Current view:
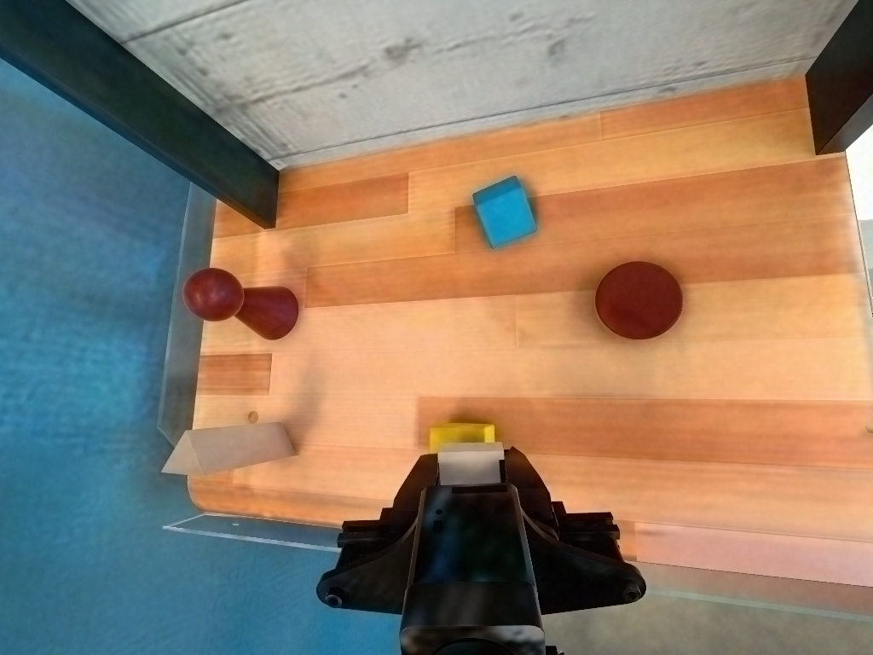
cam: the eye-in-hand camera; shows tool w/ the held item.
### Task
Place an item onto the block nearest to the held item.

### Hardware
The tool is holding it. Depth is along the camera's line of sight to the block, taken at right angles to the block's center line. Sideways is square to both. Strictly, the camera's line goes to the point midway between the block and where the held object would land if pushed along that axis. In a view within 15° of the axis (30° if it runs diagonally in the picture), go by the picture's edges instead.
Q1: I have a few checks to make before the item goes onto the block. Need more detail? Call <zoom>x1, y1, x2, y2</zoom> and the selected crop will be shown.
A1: <zoom>380, 420, 550, 590</zoom>
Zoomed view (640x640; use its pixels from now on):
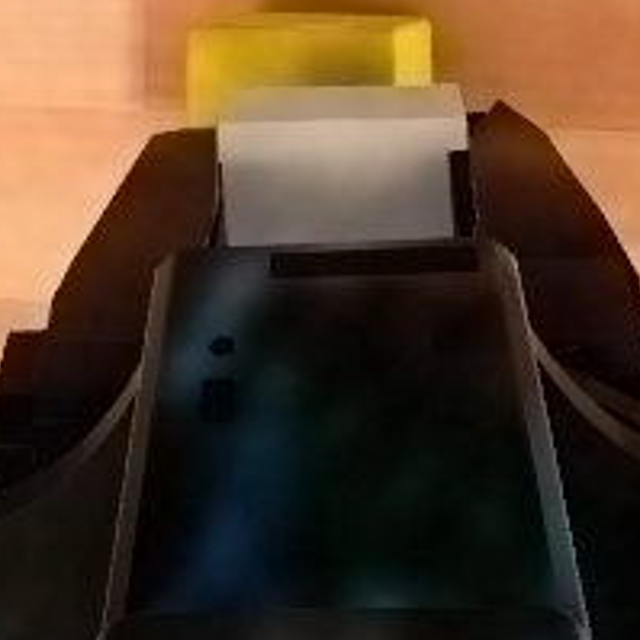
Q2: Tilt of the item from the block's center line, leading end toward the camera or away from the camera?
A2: away
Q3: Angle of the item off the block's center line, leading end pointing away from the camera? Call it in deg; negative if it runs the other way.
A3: 6
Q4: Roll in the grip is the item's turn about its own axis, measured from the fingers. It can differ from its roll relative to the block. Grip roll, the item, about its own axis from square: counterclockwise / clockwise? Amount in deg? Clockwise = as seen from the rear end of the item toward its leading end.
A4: clockwise, 2 degrees
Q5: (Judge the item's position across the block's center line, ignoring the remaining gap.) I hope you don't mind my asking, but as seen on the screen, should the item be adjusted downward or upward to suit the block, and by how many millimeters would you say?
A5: Upward, 10.5 mm
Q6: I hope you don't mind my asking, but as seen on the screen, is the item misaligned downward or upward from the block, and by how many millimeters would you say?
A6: Downward, 10.5 mm
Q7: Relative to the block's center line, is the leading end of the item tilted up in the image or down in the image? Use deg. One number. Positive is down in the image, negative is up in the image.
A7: -15
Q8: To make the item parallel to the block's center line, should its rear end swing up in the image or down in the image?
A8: up
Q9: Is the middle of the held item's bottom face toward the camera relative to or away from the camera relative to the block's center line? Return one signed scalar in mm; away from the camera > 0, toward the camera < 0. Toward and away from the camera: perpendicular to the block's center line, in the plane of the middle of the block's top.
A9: -5.9
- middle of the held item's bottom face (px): (345, 201)
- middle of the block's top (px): (287, 137)
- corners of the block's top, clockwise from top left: (183, 21), (396, 27), (398, 261), (180, 245)
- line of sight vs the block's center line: 16 degrees
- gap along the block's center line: 12.0 mm
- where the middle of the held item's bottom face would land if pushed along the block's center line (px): (365, 186)
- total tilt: 16 degrees
